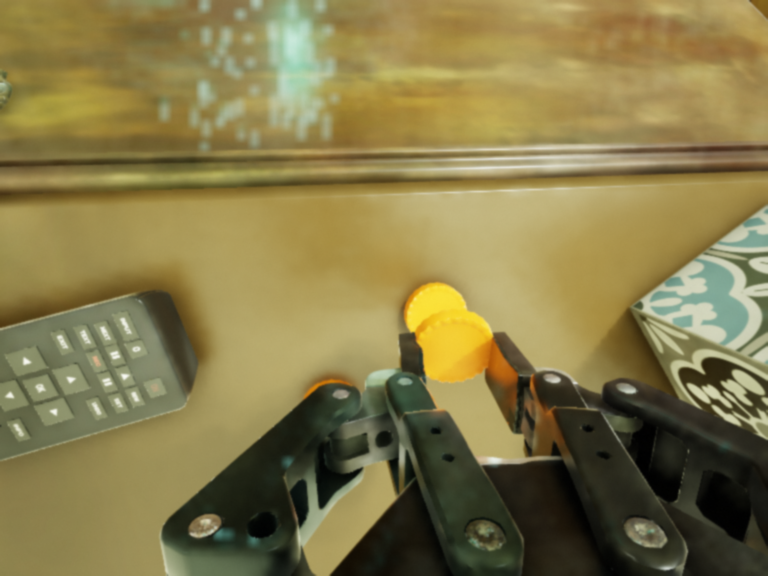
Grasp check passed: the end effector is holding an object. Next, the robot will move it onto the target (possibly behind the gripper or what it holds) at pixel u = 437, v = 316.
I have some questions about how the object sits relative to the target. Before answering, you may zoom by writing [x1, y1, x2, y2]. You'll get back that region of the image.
[340, 220, 540, 420]
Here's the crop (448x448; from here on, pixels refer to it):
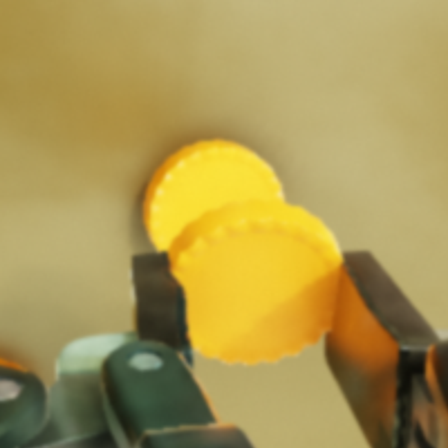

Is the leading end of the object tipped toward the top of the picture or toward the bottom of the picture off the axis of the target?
up

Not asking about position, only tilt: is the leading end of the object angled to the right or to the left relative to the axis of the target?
right

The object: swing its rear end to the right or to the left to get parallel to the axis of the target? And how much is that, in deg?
right, 9 deg

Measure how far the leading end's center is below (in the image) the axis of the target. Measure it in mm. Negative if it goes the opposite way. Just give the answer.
-6.2

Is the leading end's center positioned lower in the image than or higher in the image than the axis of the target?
higher

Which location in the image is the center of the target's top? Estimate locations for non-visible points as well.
(217, 215)

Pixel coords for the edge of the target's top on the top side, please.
(220, 147)

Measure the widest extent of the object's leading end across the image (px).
181 px

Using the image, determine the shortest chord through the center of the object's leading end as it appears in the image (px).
141 px

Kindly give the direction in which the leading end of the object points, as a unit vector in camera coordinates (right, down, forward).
[-0.01, -0.51, 0.86]

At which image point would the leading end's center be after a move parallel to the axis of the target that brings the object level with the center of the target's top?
(183, 191)

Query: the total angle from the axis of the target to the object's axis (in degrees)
17 deg
